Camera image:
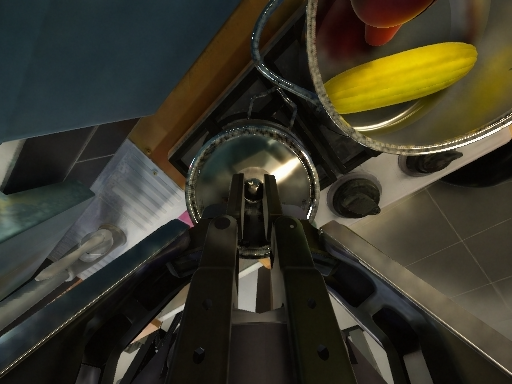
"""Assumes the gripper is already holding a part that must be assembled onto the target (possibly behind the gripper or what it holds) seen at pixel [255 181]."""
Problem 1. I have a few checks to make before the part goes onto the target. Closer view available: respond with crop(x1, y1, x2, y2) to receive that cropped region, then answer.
crop(130, 50, 360, 280)
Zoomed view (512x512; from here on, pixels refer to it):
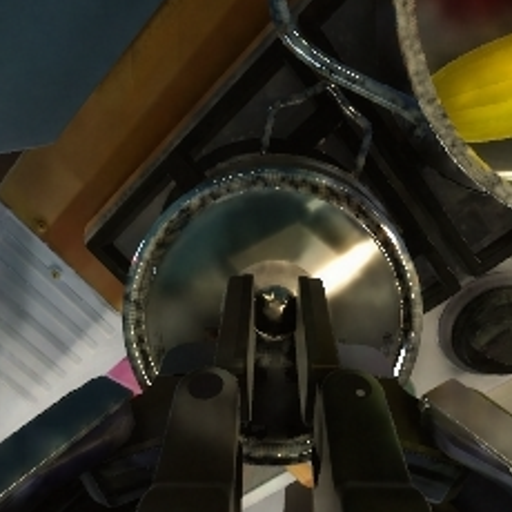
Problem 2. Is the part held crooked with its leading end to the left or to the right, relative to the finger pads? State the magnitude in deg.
Right, 1 degree
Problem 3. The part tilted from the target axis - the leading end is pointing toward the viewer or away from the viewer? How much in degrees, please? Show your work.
Leading end at x=273, y=314
10 mm back along its center line: x=273, y=313
If it were straight, that would be at x=269, y=327
The difference has a component of 12.9 px toward the viewer
At about 2.88 px/mm, that's 12.9 / 2.88 = 4.5 mm
Its rear end leans asin(4.5 / 10) = 27° that way, so its leading end points away from the viewer
Final answer: Away, 27 degrees
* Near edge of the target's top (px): x=317, y=158
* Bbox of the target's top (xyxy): [157, 153, 410, 396]
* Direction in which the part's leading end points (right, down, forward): [-0.03, 0.04, 1.00]
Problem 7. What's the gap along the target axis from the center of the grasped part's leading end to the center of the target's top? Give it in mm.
Unclear at this size: probably 14 to 30 mm. A closer look would settle it.
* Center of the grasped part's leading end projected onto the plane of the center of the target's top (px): x=279, y=291
